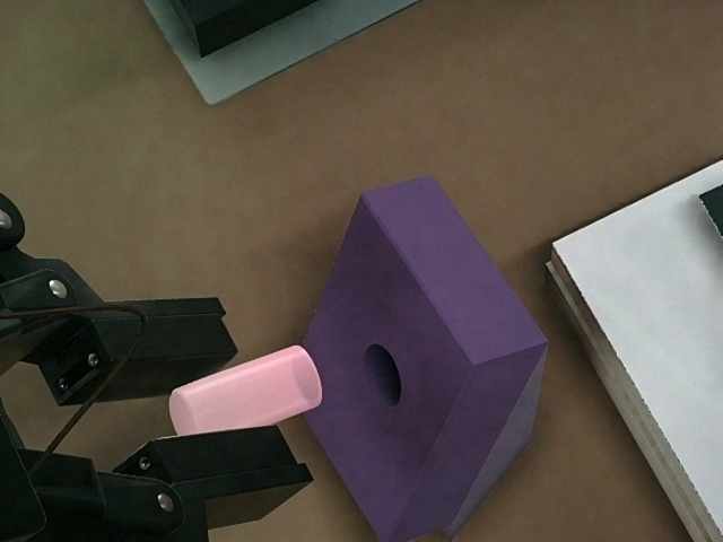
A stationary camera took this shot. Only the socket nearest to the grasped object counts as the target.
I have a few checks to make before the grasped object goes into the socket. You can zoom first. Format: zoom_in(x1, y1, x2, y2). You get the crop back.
zoom_in(100, 170, 460, 530)
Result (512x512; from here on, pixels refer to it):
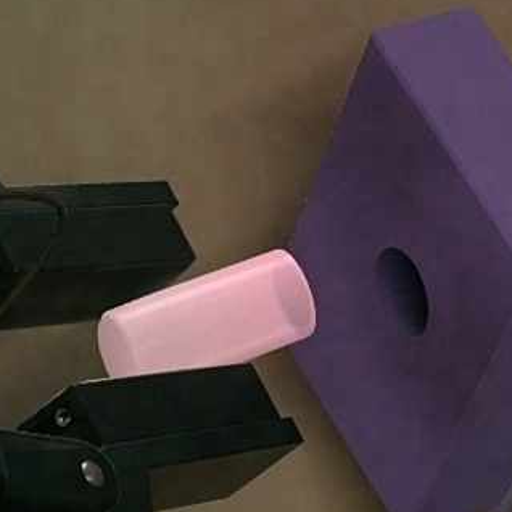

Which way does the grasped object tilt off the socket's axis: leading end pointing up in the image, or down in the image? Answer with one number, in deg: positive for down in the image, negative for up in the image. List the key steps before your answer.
Leading end at [291, 293]
30 mm back along its center line: [132, 352]
If it were straight, that would be at [133, 340]
The difference has a component of 10.9 px down in the image
At about 6.2 px/mm, that's 10.9 / 6.2 = 1.8 mm
Its rear end leans asin(1.8 / 30) = 3° that way, so its leading end points up in the image
Answer: -3

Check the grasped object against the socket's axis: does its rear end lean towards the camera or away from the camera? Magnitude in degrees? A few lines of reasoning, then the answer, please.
If it were straight, the grasped object would be seen about 62° from end-on
It's seen about 67° from end-on
Its rear end leans 67 - 62 = 5° away from the camera, so its leading end points towards the camera
Answer: 5 degrees away

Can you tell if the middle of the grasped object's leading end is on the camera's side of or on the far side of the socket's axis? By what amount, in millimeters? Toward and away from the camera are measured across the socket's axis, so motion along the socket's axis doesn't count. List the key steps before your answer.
Leading end at [291, 293], socket at [401, 293]
Gap along the axis ≈ 24.7 mm
Pushed straight in, it lands at [415, 256]
Its miss has a component of 23.9 px towards the camera
Scale that way ≈ 2.89 px/mm
Offset = 23.9 / 2.89 = 8.3 mm
Answer: 8.3 mm to the camera's side

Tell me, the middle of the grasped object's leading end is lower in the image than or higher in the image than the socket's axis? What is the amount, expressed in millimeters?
5.4 mm higher

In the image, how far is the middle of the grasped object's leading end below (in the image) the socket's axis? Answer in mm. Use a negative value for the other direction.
-5.4
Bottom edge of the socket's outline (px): [415, 338]
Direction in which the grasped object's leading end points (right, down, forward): [0.85, -0.30, 0.43]
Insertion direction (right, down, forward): [0.84, -0.23, 0.50]
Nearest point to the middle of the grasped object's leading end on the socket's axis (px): [279, 330]
